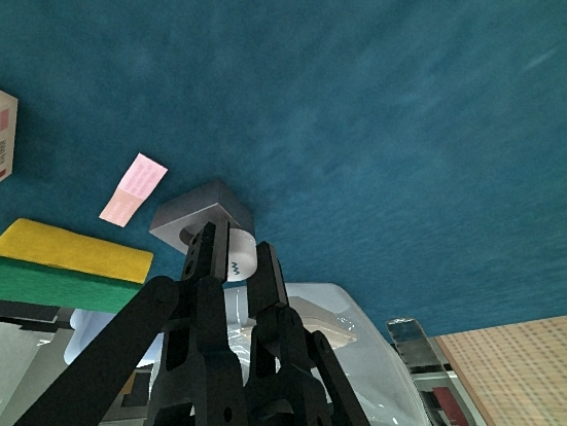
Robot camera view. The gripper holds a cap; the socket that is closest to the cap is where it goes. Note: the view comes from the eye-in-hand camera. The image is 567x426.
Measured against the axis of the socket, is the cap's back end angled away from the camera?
no

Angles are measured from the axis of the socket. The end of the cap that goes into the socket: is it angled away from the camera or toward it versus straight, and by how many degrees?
Away from the camera, 7°

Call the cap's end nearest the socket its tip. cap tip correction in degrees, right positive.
-2

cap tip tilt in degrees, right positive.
2

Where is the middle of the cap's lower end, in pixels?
(232, 244)

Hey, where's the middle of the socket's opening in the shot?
(204, 237)

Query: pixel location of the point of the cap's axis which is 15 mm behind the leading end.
(231, 266)

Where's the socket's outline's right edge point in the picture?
(228, 238)

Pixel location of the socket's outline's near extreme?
(204, 223)

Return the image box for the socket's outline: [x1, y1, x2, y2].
[179, 223, 228, 249]

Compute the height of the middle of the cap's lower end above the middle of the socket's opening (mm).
5.6 mm

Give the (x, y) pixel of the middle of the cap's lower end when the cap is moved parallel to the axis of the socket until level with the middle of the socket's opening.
(232, 236)

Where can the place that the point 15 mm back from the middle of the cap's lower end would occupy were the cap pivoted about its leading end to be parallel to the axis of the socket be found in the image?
(231, 267)
